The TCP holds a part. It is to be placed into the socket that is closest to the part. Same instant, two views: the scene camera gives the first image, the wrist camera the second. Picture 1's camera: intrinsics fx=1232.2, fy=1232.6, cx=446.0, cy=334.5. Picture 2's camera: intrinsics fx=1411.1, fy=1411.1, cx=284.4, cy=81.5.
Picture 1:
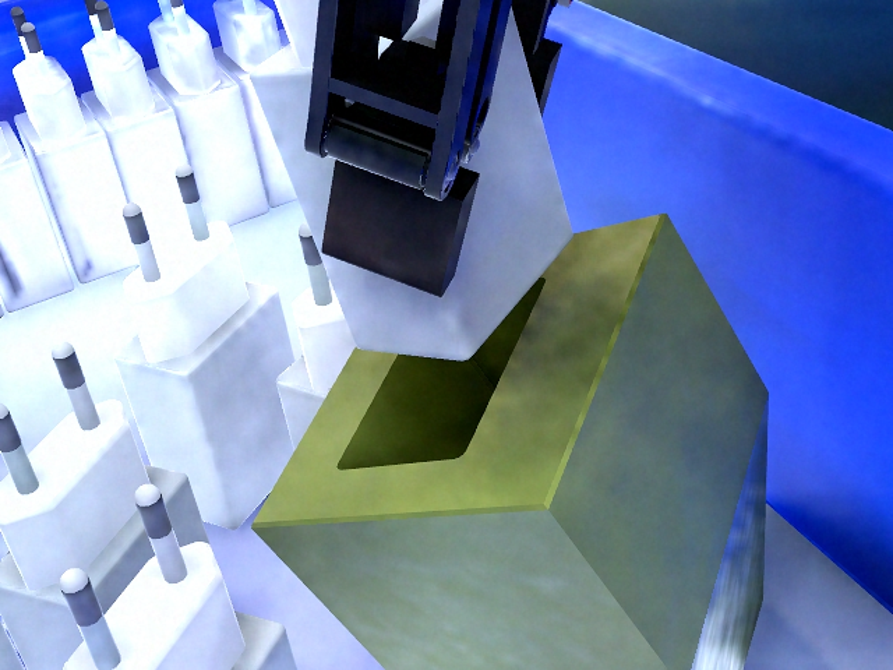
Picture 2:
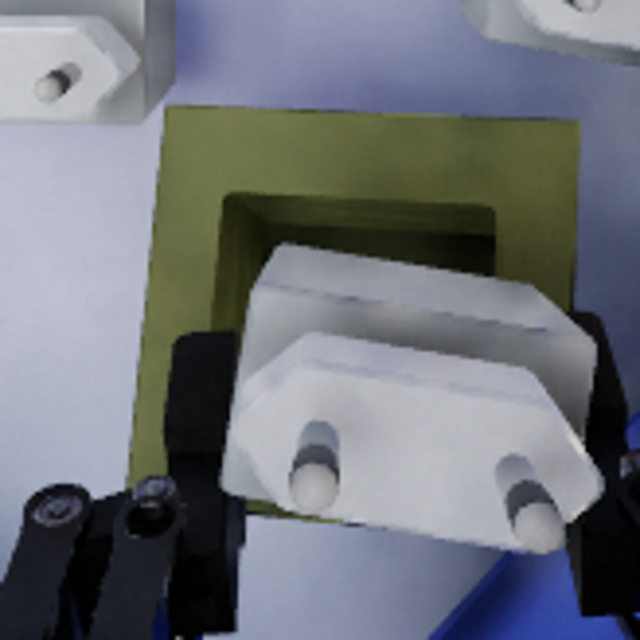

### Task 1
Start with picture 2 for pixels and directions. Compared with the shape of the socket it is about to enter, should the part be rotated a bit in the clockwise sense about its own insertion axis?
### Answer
No
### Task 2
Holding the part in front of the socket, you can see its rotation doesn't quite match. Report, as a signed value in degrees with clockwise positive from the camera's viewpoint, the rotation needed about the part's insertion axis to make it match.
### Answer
-6 degrees
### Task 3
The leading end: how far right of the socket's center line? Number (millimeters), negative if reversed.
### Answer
7
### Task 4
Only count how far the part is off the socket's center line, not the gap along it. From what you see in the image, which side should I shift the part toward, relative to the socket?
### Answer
The left
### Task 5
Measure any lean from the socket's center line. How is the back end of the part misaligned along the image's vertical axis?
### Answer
Tilted down
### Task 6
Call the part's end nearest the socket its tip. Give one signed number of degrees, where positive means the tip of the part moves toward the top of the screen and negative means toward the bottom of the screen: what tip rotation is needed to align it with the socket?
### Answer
-12
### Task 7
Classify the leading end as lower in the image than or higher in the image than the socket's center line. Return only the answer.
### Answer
Lower
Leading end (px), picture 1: (468, 292)
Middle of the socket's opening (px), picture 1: (443, 371)
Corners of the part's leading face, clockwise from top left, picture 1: (468, 232), (577, 236), (468, 364), (353, 351)
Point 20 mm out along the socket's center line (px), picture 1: (379, 286)
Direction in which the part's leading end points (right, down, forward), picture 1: [0.28, 0.81, 0.51]
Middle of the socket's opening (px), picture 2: (350, 290)
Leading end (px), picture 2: (393, 344)
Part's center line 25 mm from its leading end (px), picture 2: (400, 376)
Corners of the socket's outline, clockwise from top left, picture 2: (222, 191), (497, 205), (488, 395), (206, 373)
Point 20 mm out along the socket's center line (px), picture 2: (329, 275)
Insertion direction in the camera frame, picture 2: [0.19, 0.24, 0.95]
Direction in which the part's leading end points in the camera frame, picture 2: [0.05, 0.03, 1.00]
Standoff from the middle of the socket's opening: 9 mm
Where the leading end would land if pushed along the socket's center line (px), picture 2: (401, 348)
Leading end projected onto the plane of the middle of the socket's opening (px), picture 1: (496, 332)
